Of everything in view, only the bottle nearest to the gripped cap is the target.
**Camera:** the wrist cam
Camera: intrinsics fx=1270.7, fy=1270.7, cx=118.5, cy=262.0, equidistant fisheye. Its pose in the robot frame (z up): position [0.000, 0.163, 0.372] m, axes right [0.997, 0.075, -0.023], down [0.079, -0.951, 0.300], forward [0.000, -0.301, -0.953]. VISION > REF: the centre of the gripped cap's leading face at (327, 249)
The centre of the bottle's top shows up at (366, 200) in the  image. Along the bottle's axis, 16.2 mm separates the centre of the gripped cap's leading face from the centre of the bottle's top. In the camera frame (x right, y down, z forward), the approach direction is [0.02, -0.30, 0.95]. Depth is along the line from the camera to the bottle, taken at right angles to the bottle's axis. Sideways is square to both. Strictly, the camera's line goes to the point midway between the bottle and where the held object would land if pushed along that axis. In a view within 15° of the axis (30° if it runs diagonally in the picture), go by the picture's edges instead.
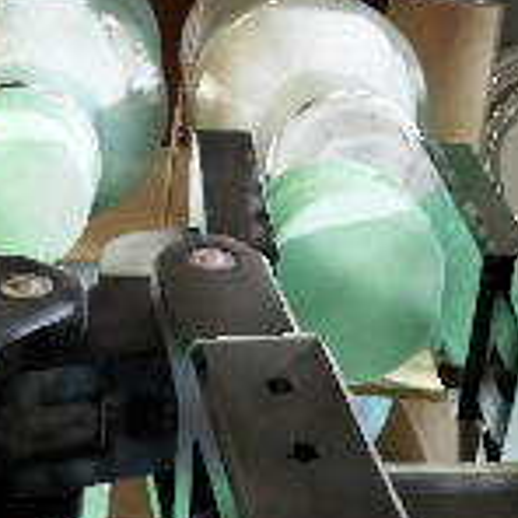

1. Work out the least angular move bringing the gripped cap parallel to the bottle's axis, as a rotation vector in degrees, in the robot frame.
[2, -1, 0]
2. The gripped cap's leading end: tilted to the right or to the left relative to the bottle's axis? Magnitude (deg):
left, 1.8°
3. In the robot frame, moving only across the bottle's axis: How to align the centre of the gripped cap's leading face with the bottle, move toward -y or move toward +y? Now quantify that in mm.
+y, 3 mm
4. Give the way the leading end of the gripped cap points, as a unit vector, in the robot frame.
[-0.02, -0.03, -1.00]
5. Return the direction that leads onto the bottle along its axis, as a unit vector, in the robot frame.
[0.00, 0.00, -1.00]
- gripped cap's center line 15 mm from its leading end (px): (346, 281)
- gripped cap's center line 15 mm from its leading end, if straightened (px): (343, 284)
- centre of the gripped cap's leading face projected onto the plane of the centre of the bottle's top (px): (312, 216)
